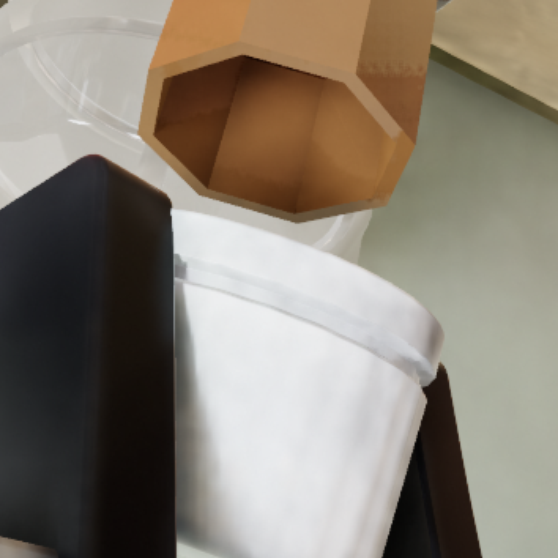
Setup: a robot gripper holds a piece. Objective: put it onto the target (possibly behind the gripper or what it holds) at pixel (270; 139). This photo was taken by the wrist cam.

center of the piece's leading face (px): [258, 281]
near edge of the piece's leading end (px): [269, 229]
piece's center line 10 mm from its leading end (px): [219, 407]
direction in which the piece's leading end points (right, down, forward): [0.31, -0.85, 0.42]
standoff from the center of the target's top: 0.0125 m
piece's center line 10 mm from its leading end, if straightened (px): [230, 399]
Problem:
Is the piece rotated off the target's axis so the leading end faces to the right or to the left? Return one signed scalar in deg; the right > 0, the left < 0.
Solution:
3
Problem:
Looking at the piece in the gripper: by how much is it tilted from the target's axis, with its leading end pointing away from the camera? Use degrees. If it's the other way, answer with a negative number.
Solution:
-16
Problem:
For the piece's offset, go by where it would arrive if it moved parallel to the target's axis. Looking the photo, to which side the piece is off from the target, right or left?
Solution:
Right
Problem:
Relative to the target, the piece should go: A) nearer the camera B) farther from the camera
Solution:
A
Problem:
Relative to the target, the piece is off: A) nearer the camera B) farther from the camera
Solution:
B
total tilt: 16°
